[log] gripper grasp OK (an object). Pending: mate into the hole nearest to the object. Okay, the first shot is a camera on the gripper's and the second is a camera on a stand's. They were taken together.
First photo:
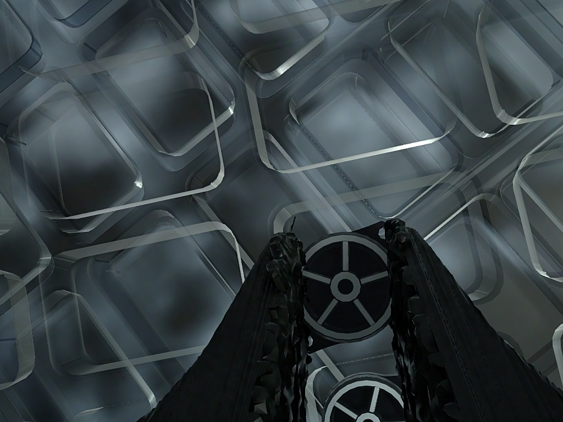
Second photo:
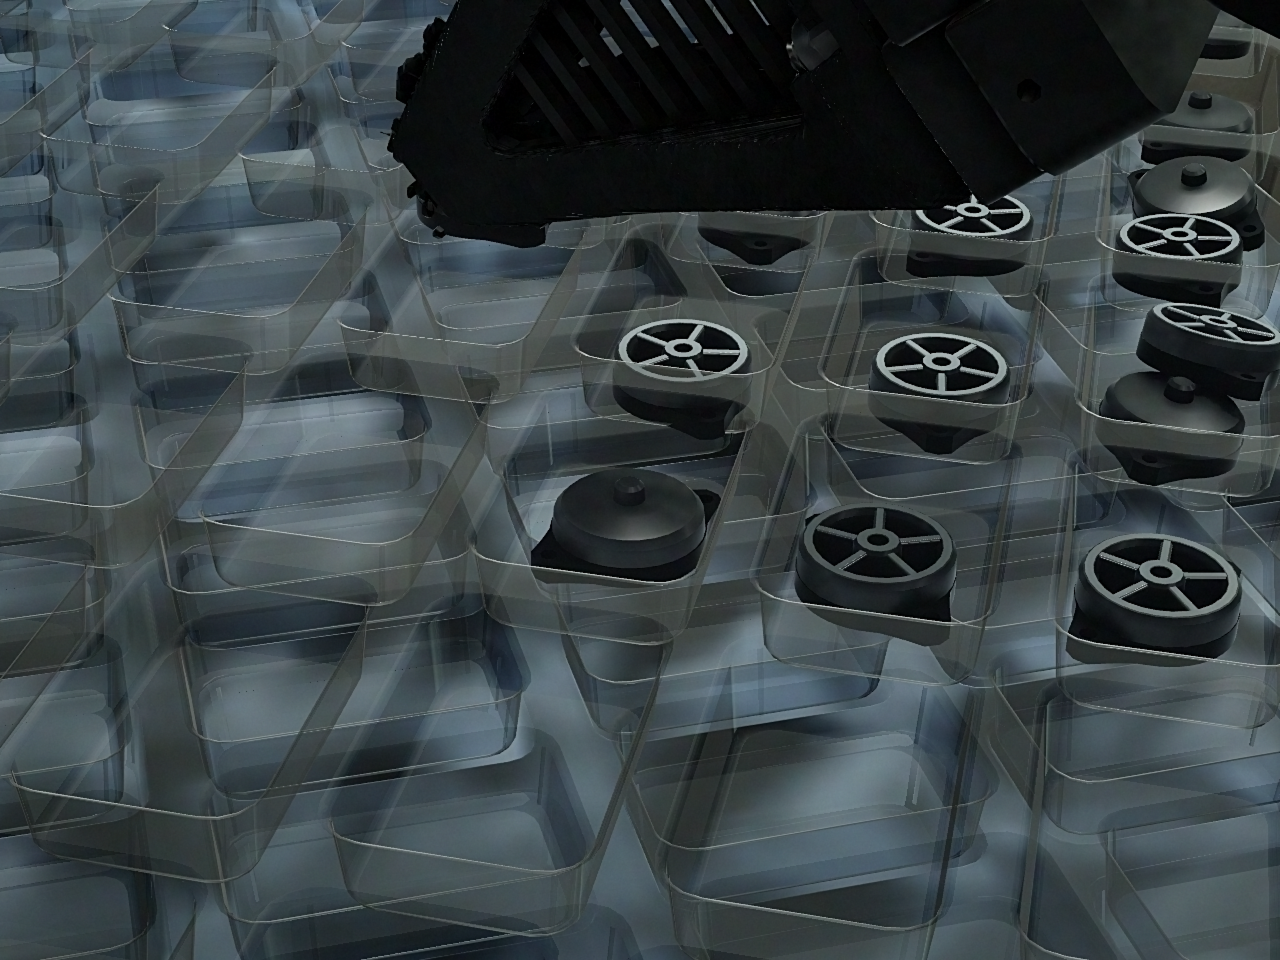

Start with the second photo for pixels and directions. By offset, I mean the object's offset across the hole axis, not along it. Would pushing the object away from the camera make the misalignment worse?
No
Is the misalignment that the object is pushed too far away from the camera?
No
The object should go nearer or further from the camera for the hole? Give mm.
Further, 10 mm.
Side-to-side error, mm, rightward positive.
3 mm
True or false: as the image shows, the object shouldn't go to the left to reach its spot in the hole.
False
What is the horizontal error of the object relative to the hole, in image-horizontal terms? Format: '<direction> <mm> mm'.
right 3 mm
